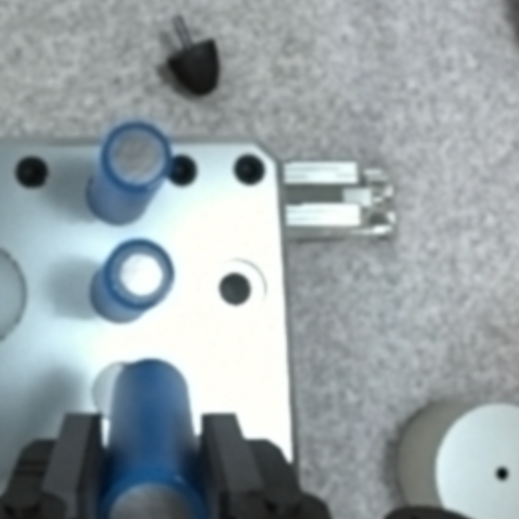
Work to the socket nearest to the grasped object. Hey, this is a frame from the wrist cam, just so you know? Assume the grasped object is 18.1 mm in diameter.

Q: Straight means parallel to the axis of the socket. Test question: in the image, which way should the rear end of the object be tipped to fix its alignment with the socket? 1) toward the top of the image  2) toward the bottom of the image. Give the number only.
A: 1
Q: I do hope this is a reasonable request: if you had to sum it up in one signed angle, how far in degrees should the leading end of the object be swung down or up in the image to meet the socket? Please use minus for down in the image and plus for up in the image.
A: -18°
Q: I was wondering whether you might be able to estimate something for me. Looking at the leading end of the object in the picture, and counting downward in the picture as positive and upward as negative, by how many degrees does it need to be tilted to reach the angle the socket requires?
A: +18°
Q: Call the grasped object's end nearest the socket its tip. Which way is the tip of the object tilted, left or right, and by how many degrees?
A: Right, 7 degrees
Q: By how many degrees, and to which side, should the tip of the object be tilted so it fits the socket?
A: 7° to the left
